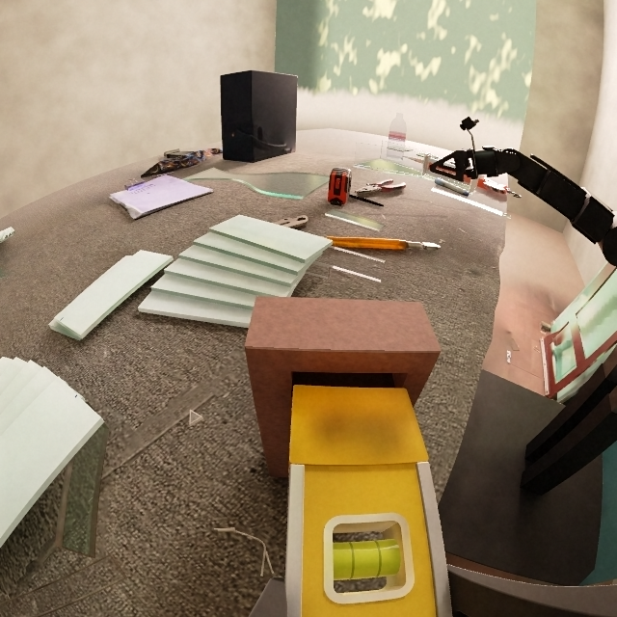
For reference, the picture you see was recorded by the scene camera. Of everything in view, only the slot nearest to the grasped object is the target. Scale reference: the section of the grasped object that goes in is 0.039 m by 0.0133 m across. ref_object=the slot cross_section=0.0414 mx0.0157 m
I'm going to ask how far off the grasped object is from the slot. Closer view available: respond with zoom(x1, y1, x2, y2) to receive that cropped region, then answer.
zoom(150, 267, 500, 617)
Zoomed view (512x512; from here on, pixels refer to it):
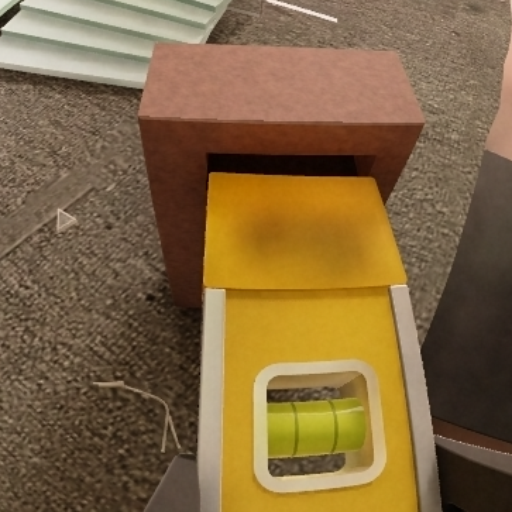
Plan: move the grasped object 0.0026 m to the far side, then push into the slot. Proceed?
No. Turn the grasped object 2.4 deg counterclockwise, as seen from its tail end. Then make that move, and guide it straight in.
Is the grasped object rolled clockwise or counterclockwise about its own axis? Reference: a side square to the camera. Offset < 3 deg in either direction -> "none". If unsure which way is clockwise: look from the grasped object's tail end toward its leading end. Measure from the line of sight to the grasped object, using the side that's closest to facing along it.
clockwise
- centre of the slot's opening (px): (289, 174)
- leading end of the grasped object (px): (291, 185)
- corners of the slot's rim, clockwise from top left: (205, 152), (377, 154), (361, 191), (205, 190)
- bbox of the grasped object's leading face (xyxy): [207, 170, 374, 195]
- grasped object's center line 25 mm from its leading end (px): (299, 282)
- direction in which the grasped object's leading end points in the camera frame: [0.01, -0.62, 0.78]
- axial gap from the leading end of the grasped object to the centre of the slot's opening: 0.0050 m
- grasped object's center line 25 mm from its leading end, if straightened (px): (299, 282)
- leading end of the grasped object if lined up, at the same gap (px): (291, 191)
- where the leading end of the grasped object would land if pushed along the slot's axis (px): (289, 168)
